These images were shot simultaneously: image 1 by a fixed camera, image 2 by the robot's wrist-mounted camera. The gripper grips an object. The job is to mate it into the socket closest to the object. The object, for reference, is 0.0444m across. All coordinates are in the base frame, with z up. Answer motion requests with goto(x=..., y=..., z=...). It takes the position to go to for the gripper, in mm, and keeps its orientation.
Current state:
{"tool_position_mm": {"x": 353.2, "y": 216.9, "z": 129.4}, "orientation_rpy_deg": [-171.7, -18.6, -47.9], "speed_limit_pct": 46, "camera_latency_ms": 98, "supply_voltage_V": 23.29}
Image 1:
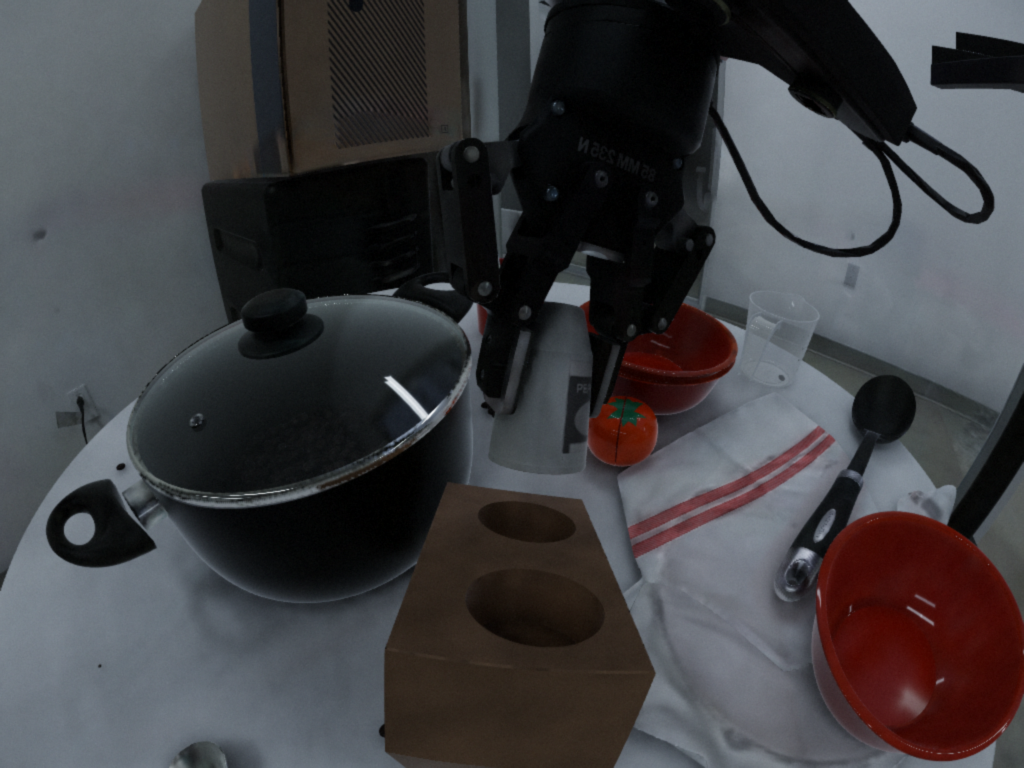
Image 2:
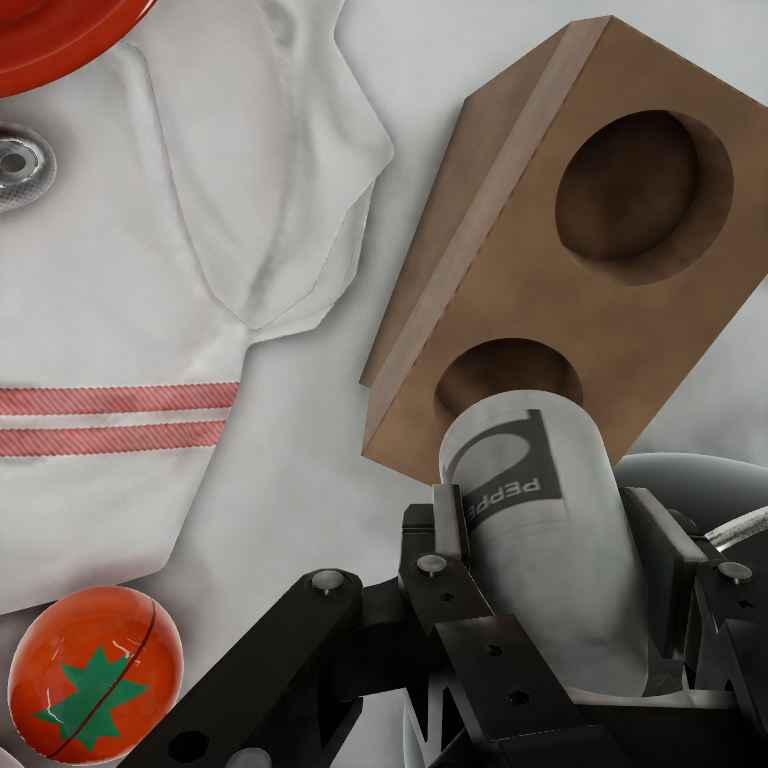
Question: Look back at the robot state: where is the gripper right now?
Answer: {"x": 353.2, "y": 216.9, "z": 129.4}

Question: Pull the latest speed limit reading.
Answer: 46%
